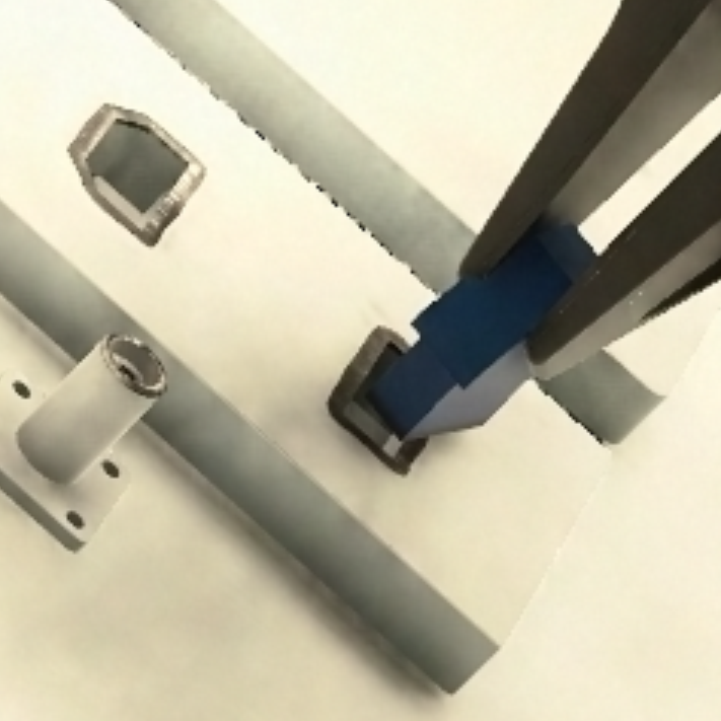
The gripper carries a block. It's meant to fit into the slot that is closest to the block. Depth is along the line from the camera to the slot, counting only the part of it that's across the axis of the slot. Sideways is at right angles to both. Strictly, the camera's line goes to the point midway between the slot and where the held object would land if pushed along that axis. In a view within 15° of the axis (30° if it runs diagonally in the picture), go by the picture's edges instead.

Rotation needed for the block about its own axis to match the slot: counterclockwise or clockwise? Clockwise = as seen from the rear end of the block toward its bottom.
counterclockwise

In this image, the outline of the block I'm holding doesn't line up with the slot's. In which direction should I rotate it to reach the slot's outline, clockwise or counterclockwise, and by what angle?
Counterclockwise, 23°.

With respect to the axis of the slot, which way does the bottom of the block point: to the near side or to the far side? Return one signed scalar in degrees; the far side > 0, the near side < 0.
-4

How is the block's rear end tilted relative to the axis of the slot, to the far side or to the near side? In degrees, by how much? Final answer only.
far side, 4 degrees

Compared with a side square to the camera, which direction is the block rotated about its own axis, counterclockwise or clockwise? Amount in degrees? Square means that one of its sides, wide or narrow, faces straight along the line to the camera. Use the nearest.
clockwise, 17 degrees

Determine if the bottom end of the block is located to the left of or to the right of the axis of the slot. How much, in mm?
right, 3 mm

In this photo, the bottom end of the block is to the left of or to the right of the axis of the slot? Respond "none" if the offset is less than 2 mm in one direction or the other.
right
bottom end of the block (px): (423, 411)
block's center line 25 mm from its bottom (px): (572, 257)
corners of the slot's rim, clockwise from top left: (388, 339), (440, 386), (394, 460), (341, 412)
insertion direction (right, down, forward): [-0.59, 0.63, 0.51]
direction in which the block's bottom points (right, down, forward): [-0.61, 0.66, 0.44]
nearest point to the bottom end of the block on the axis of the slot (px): (404, 386)
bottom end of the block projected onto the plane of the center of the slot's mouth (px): (410, 423)
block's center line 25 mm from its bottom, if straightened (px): (569, 264)
